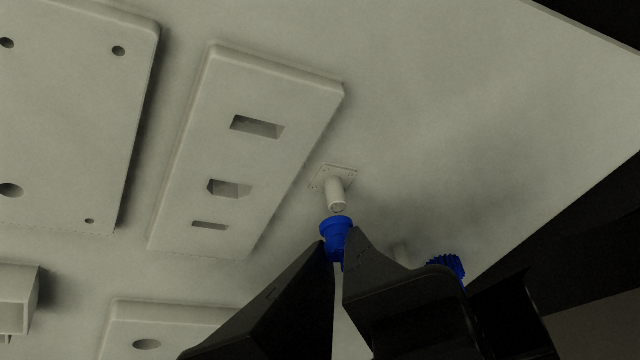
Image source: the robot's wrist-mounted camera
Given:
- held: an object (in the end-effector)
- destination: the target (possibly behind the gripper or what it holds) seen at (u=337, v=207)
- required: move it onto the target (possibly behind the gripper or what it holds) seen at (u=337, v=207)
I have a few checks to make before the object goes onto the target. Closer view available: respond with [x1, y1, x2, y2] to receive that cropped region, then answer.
[270, 180, 380, 290]
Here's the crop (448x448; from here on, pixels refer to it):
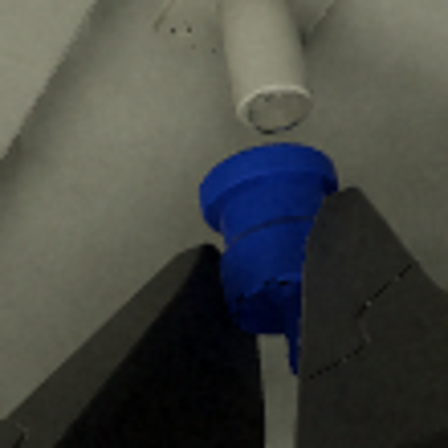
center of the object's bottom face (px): x=265, y=178
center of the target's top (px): x=275, y=111
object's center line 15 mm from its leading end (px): x=295, y=306
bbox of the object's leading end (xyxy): [196, 140, 333, 214]
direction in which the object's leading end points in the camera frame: [-0.18, -0.80, 0.57]
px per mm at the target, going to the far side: 5.6
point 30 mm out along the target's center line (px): x=325, y=356
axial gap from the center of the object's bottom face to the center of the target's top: 8.1 mm
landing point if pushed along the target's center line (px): x=253, y=117
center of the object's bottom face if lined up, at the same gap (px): x=288, y=172
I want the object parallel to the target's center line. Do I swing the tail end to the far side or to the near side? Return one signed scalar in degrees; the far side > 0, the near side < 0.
-5
